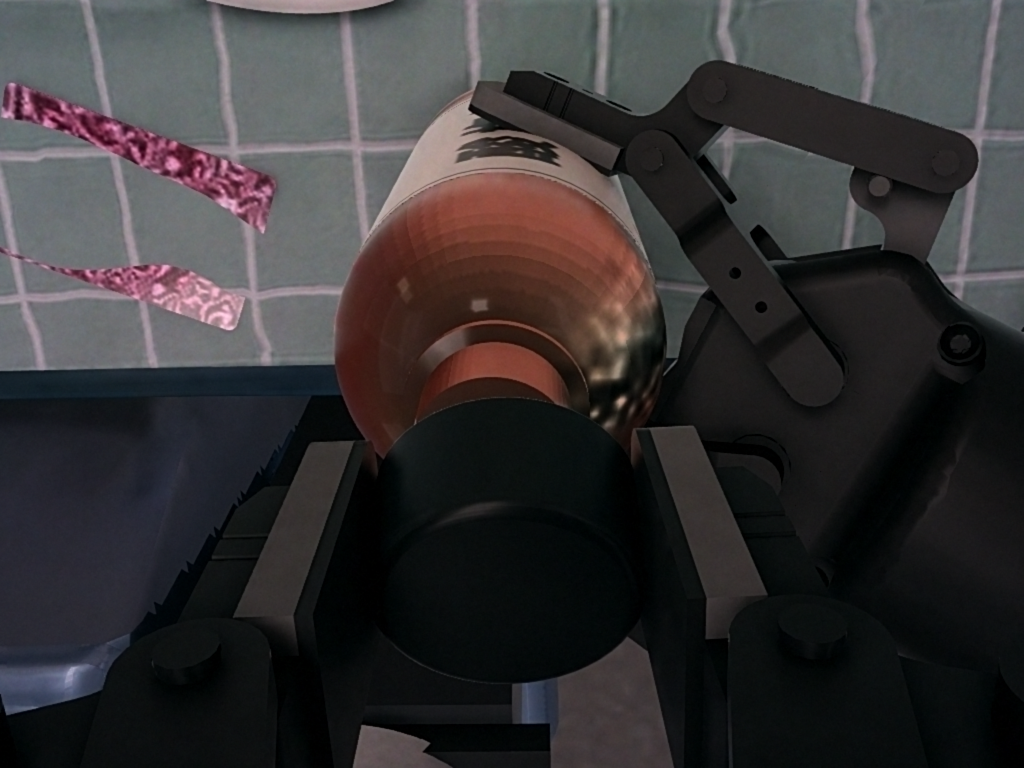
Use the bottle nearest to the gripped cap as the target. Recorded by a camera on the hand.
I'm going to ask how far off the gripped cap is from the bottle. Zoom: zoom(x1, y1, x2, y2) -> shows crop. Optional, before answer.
zoom(330, 160, 880, 710)
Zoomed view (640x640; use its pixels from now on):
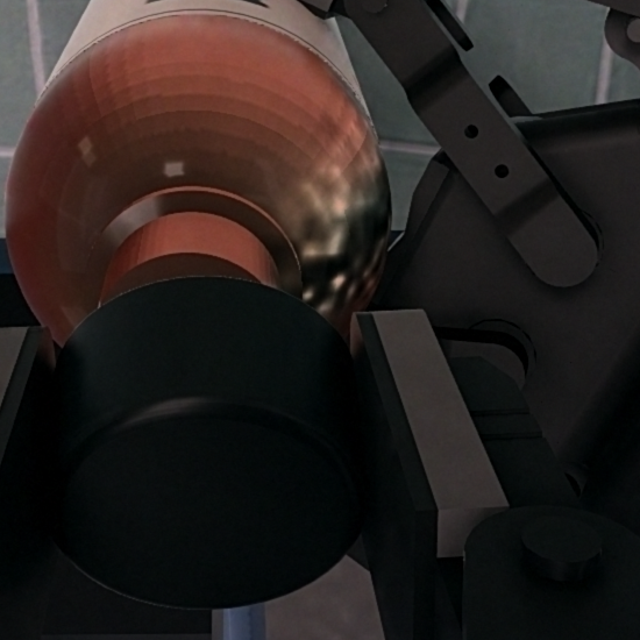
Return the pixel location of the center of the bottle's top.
(189, 340)
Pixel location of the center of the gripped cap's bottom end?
(205, 390)
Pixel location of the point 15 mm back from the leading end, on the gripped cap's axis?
(205, 506)
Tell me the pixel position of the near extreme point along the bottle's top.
(194, 251)
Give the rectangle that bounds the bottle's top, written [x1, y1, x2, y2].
[93, 252, 285, 423]
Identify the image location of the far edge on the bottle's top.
(184, 423)
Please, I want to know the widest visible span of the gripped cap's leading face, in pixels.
303 px
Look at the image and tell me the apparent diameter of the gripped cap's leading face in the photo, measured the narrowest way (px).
216 px
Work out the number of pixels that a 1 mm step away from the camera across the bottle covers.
6.8
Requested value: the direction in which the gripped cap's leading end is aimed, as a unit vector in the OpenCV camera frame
[-0.01, -0.62, 0.78]
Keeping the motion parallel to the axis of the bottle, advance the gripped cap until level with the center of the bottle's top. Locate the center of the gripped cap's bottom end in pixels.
(210, 260)
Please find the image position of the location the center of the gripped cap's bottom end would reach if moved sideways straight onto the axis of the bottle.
(178, 485)
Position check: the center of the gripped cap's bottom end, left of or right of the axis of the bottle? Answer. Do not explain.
Right
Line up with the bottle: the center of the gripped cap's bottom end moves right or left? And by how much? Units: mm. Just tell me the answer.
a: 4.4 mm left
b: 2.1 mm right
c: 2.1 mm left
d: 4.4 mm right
c
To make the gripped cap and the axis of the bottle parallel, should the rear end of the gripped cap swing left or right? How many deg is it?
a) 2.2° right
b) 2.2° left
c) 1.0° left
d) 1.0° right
b
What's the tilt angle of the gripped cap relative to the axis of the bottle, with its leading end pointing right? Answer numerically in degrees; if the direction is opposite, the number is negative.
-2.2
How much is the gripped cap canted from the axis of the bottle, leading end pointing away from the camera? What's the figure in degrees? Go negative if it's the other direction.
-14.8
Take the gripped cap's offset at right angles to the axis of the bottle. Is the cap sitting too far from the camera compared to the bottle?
No
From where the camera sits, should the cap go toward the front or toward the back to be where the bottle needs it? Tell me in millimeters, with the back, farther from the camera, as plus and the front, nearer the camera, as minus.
+11.6 mm
